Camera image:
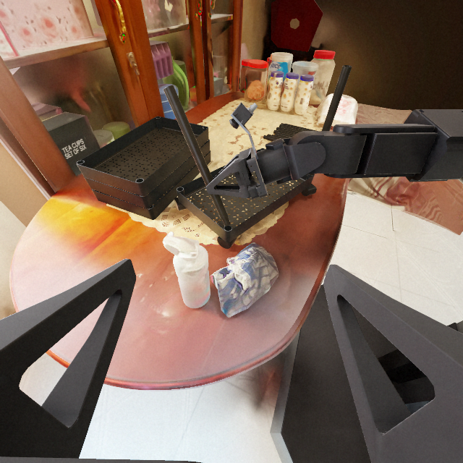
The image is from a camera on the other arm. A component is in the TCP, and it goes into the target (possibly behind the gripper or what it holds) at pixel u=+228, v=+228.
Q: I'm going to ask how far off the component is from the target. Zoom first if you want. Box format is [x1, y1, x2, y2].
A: [180, 160, 280, 260]
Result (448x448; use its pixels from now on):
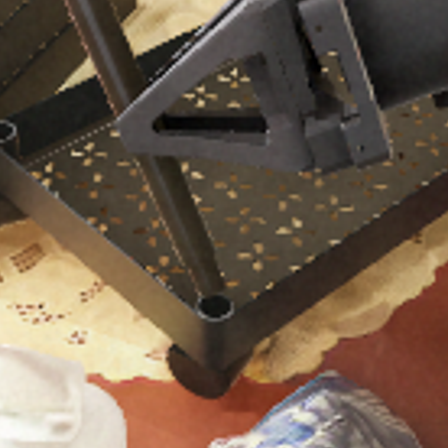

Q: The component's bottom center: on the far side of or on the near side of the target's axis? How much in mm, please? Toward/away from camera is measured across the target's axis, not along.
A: 7.0 mm to the far side

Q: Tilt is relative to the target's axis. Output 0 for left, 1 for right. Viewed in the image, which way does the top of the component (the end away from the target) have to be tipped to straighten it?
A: 1

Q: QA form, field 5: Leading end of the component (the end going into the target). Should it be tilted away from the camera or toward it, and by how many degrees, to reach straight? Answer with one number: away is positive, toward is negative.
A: 19°

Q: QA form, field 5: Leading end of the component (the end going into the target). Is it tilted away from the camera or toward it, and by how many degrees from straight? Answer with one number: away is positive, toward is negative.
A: -19°

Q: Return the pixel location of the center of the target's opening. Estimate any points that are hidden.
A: (215, 306)

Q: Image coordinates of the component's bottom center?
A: (213, 289)

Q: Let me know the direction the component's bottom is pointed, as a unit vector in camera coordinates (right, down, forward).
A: [0.35, 0.82, 0.45]

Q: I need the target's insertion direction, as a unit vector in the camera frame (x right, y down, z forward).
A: [-0.02, 0.67, 0.74]

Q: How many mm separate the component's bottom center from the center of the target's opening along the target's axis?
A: 3.6 mm

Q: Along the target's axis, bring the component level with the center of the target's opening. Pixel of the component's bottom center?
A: (213, 295)
